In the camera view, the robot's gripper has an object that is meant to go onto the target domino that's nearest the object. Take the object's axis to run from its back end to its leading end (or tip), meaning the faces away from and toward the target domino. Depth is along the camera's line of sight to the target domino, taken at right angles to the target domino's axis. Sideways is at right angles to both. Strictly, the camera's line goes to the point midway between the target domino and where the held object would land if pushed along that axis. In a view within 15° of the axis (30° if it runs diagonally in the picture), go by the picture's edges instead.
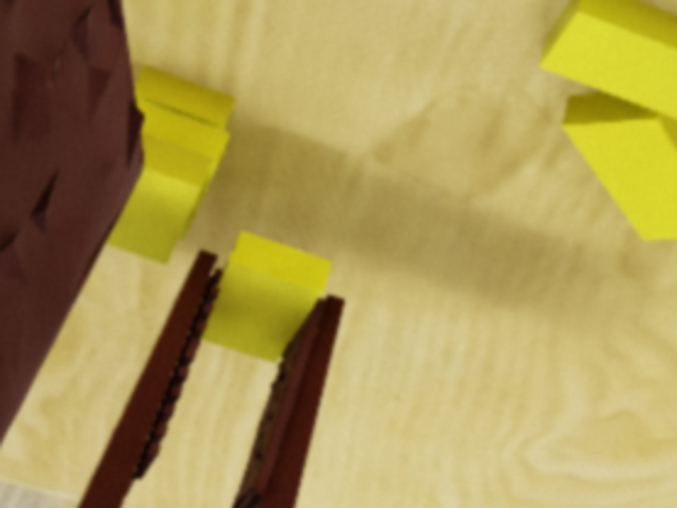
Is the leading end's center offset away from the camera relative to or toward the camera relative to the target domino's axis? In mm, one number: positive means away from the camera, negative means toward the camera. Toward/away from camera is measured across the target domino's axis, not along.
6

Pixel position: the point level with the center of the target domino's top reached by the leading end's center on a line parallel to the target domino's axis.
(270, 270)

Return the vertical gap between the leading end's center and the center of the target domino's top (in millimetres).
4 mm

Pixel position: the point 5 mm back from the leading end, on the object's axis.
(257, 306)

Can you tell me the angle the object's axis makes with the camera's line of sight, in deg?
66°

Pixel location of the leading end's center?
(264, 285)

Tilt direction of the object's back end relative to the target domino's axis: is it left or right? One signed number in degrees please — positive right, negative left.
0

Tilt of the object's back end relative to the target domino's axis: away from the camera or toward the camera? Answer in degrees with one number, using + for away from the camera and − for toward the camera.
-2

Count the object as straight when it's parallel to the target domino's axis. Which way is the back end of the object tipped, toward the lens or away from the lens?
Toward the lens

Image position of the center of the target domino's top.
(137, 213)

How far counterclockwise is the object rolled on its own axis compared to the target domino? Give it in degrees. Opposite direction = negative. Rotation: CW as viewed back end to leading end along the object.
1

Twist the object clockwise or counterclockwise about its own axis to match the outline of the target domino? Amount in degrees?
Clockwise, 1°

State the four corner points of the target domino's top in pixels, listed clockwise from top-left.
(103, 153), (203, 188), (167, 266), (78, 236)
